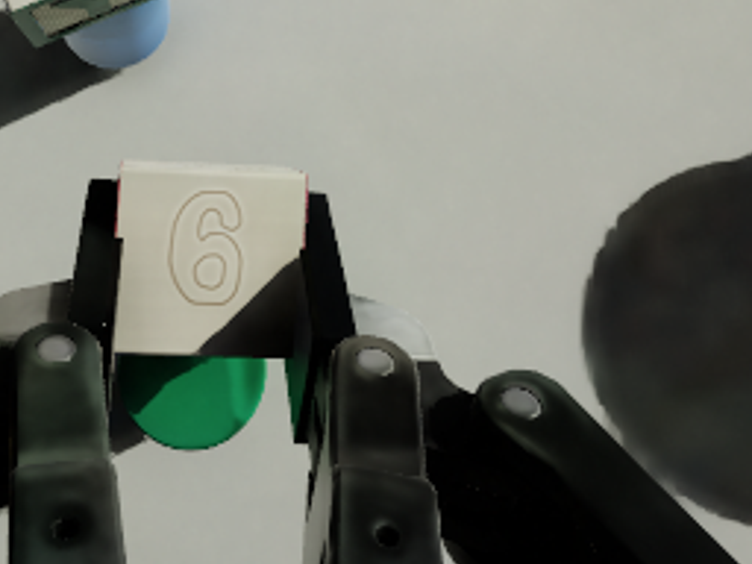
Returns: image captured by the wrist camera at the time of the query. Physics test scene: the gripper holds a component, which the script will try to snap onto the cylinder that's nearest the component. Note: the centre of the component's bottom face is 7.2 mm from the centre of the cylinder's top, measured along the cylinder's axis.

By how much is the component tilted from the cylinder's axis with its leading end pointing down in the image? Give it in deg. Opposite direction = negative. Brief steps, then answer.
Leading end at (197, 241)
30 mm back along its center line: (209, 264)
If it were straight, that would be at (198, 237)
The difference has a component of 26.1 px down in the image
At about 6.44 px/mm, that's 26.1 / 6.44 = 4.1 mm
Its back end leans asin(4.1 / 30) = 8° that way, so its leading end points up in the image
So: -8
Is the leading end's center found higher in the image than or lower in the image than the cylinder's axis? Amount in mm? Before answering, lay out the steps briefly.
Leading end at (197, 241), cylinder at (191, 369)
Gap along the axis ≈ 7.2 mm
Pushed straight on, it lands at (197, 242)
Its miss has a component of 127.3 px up in the image
Scale that way ≈ 5.38 px/mm
Offset = 127.3 / 5.38 = 23.7 mm
So: 23.7 mm higher
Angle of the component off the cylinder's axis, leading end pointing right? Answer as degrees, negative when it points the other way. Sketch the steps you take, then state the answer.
Leading end at (197, 241)
30 mm back along its center line: (209, 264)
If it were straight, that would be at (198, 237)
The difference has a component of 11.1 px right
At about 6.29 px/mm, that's 11.1 / 6.29 = 1.8 mm
Its back end leans asin(1.8 / 30) = 3° that way, so its leading end points left
So: -3
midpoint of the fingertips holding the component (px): (202, 232)
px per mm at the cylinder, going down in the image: 5.5
